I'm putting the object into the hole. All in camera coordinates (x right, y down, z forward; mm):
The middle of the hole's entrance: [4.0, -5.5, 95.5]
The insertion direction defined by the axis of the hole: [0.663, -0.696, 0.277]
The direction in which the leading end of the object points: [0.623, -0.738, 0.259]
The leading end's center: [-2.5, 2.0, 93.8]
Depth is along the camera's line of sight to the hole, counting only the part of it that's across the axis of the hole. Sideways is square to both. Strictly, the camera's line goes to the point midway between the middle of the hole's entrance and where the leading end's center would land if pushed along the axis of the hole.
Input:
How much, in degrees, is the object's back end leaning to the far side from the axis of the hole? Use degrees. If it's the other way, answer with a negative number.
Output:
1.0
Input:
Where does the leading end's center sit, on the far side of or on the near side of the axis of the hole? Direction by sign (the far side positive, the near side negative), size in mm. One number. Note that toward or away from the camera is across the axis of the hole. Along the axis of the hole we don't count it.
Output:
1.0
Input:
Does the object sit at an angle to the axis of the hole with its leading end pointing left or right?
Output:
left
